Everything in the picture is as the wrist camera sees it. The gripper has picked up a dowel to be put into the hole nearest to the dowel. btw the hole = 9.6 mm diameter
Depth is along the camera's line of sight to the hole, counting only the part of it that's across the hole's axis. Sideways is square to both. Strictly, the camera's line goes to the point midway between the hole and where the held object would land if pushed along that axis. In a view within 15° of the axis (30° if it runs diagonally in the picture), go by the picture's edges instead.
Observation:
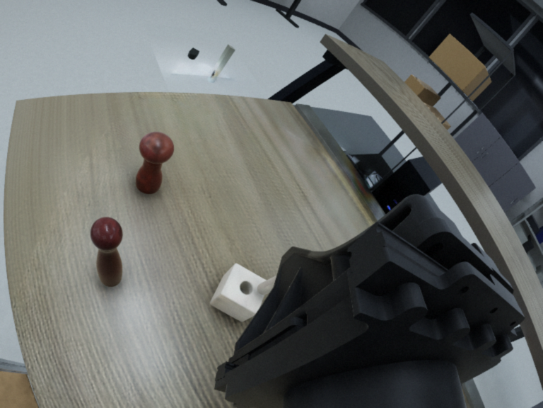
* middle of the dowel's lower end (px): [262, 289]
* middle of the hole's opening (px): [246, 287]
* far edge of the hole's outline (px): [251, 284]
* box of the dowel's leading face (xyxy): [256, 283, 267, 295]
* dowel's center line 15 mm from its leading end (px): [272, 284]
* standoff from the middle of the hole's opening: 2.9 mm
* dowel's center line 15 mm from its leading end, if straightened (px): [272, 282]
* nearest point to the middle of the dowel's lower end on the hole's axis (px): [248, 286]
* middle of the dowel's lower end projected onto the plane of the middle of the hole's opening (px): [260, 290]
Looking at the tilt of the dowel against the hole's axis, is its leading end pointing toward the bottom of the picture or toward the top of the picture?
up
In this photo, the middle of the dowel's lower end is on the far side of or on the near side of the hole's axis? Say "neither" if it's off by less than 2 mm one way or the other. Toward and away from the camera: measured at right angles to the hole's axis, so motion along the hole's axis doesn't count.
far side
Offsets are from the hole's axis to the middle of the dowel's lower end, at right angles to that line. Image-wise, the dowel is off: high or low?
Low
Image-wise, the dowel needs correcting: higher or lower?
Higher
